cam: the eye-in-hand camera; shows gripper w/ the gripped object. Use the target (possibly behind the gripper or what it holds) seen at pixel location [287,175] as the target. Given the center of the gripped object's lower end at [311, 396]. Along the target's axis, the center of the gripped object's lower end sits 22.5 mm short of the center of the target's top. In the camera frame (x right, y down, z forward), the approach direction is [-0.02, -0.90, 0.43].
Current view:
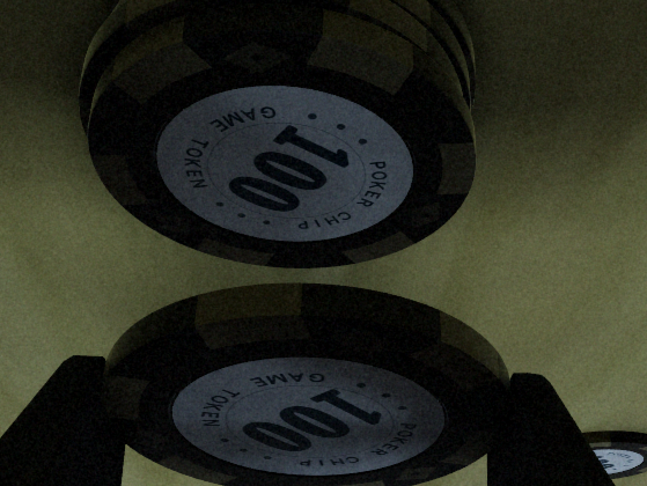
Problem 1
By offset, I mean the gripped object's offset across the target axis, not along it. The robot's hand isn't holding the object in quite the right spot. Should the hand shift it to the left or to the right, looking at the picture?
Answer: It should shift it to the left.
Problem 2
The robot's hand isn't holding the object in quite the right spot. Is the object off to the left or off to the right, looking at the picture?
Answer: It's off to the right.
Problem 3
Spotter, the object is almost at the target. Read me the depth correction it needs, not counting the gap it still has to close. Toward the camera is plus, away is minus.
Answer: +6 mm
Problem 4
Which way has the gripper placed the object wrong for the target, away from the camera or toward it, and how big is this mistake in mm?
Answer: Away from the camera, 6 mm.
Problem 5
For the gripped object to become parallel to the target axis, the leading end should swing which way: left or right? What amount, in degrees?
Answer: Left, 1 degree
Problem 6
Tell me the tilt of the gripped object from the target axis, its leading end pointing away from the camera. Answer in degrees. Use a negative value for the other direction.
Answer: 7
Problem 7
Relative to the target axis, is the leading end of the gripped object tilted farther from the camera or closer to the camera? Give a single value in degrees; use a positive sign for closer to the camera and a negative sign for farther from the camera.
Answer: -7
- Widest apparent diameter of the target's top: 392 px
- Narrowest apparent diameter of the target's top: 234 px
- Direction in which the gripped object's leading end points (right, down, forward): [-0.01, -0.85, 0.53]
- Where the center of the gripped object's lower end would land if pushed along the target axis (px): [317, 211]
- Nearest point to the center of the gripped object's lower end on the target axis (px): [277, 371]
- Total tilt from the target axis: 7 degrees
